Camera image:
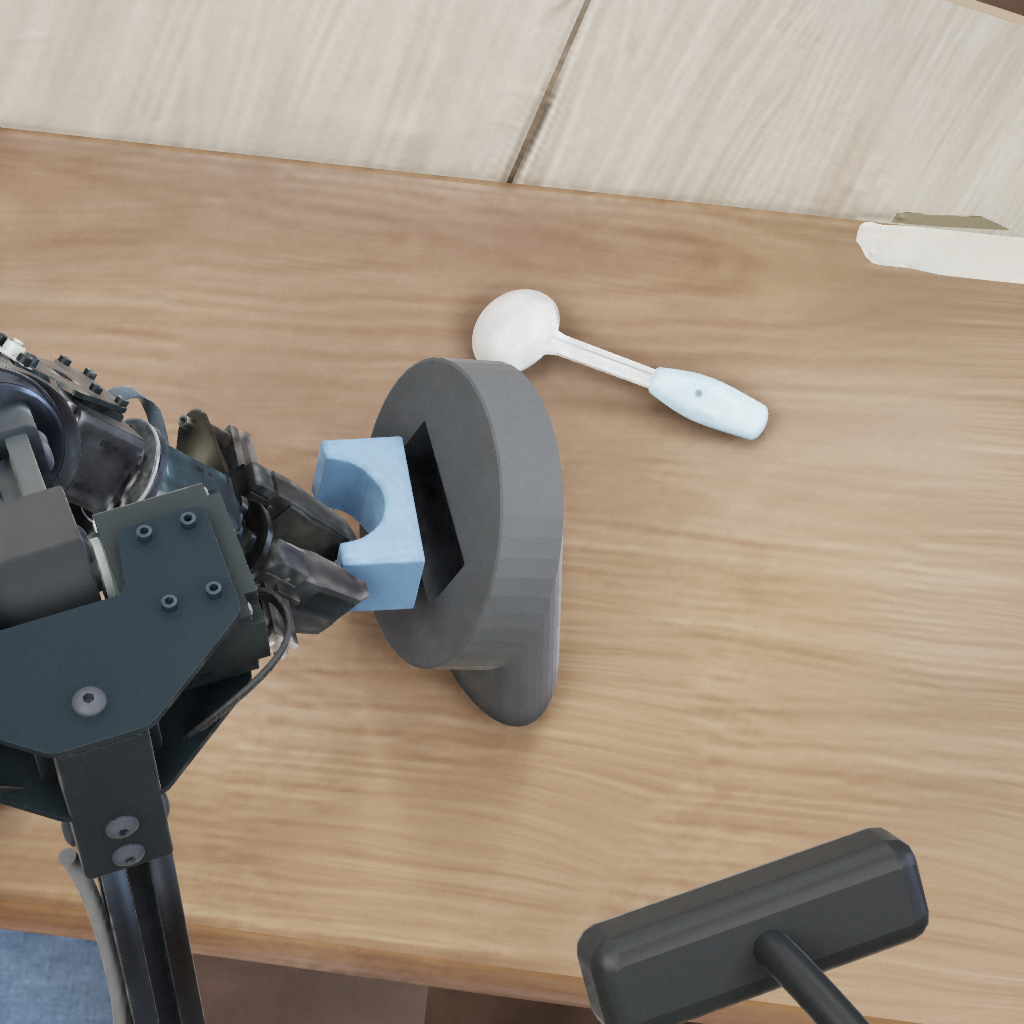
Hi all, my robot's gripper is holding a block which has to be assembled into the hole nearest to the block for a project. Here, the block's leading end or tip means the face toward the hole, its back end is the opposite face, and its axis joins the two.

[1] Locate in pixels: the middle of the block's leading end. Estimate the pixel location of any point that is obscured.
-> (408, 521)
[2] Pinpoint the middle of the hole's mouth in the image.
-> (427, 513)
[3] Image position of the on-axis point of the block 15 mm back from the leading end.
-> (368, 522)
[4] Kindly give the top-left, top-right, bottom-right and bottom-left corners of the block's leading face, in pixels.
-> (402, 432), (425, 560), (414, 612), (391, 484)
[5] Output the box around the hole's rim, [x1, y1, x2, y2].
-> [391, 417, 464, 609]
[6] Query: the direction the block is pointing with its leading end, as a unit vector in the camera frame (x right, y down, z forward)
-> [0.97, -0.01, 0.22]
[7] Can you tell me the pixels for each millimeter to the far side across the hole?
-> 1.2
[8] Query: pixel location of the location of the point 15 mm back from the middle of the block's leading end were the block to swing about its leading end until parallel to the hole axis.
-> (372, 520)
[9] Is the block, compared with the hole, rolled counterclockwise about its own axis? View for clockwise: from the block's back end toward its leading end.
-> Yes
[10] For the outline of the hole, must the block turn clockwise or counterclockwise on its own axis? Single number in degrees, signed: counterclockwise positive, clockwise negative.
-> -8
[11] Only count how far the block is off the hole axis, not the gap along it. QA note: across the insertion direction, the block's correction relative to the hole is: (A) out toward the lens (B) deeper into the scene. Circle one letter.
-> B
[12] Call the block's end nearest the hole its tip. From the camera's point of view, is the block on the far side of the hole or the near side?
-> The near side
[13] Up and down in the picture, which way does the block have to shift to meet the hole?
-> Up
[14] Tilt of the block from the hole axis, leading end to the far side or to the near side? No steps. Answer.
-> Near side
